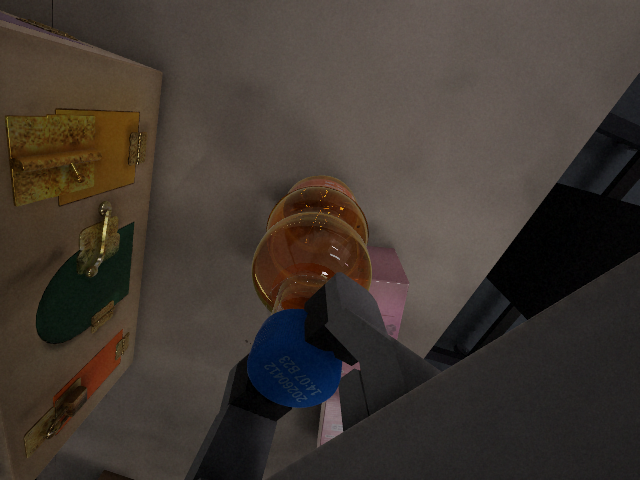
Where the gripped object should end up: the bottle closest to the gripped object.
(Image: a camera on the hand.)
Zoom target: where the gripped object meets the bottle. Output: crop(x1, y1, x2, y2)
crop(220, 240, 380, 400)
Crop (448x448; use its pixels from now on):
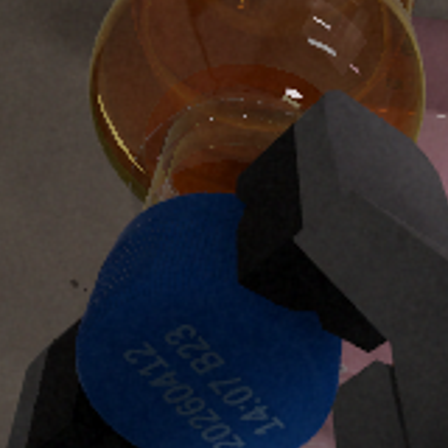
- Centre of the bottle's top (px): (238, 211)
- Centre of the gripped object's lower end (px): (225, 285)
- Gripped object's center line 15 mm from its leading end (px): (200, 393)
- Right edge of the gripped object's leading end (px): (341, 307)
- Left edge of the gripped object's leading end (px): (110, 263)
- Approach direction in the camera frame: [0.05, -0.40, 0.92]
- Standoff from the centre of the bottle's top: 15.9 mm
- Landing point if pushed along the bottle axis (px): (238, 200)
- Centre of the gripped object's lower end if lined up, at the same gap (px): (225, 297)
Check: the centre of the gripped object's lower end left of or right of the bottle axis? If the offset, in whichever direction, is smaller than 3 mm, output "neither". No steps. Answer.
neither
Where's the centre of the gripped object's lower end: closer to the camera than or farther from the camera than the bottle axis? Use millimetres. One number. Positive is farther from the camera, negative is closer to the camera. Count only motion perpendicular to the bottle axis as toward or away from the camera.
-1.9
